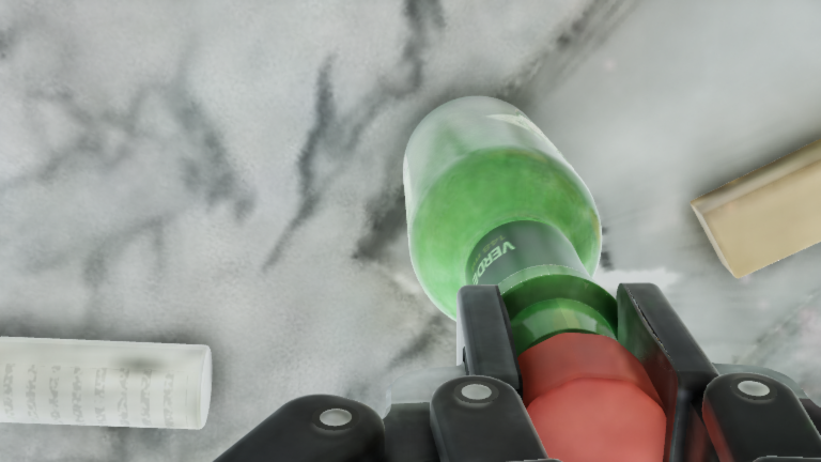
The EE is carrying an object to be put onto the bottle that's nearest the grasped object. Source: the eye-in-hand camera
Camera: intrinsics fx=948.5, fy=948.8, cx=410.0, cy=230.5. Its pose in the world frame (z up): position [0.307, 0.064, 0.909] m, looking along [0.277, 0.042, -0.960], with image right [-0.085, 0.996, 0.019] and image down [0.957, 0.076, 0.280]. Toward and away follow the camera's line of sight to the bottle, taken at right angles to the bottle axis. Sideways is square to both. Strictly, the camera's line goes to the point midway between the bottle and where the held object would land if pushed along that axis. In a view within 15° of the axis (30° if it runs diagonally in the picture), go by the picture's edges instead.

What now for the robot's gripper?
Swing the object's tail end 3° to the near side, pivoting on its leading end. Then guide it straight on.
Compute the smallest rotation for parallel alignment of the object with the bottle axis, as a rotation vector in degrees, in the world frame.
[1, -3, 0]
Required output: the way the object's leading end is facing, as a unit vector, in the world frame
[-0.05, -0.01, -1.00]
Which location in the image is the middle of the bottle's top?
[569, 387]
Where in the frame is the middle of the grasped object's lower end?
[573, 398]
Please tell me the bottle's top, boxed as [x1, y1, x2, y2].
[507, 329, 631, 443]
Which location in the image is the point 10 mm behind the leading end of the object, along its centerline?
[586, 431]
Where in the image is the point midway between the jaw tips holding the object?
[552, 331]
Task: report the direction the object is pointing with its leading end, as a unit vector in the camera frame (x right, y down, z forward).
[-0.03, -0.33, 0.94]
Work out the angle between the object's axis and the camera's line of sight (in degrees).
31°
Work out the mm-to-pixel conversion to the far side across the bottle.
5.6
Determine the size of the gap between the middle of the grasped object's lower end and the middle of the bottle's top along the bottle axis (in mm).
3.4 mm
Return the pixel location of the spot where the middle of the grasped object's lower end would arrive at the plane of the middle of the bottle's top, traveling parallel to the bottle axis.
[569, 388]
